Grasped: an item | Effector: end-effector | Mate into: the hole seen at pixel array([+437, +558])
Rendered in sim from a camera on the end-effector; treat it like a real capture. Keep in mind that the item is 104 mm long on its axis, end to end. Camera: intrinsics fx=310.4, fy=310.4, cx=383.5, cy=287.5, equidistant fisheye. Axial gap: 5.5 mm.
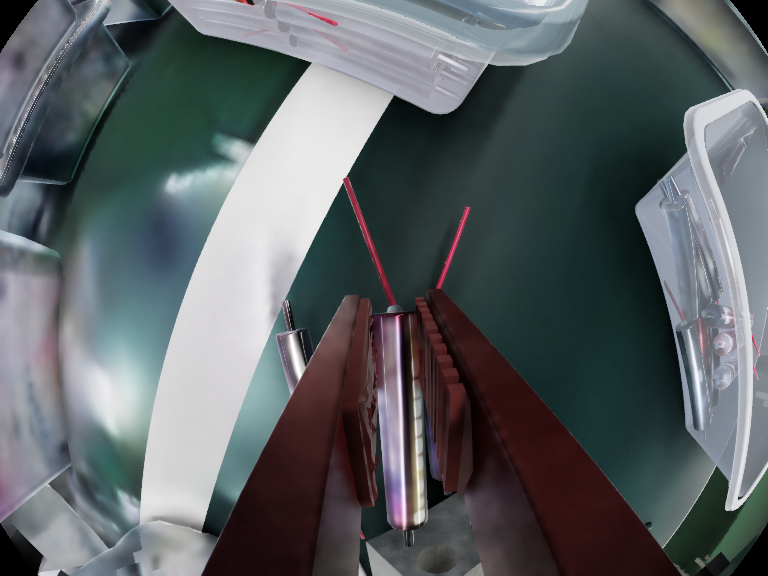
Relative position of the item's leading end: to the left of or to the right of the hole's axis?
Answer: Left
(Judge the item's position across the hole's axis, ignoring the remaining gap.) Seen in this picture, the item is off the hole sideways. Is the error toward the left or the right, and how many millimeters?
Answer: Toward the left, 8.3 mm
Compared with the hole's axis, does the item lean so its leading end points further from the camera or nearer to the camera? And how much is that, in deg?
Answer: 4° nearer
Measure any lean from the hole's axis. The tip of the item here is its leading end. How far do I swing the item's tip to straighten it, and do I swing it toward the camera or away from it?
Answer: 4°, away from the camera
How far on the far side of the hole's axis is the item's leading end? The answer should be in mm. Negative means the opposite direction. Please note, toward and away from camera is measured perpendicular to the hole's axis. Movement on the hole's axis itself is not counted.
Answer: +2.4
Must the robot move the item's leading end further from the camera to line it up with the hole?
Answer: No
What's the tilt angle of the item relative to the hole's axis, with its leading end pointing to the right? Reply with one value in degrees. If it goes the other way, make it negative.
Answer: -1
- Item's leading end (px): x=409, y=544
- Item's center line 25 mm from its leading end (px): x=404, y=479
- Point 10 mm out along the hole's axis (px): x=437, y=538
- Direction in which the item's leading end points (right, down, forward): [0.07, 0.99, -0.08]
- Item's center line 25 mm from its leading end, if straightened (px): x=403, y=483
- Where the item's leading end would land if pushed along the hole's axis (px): x=410, y=555
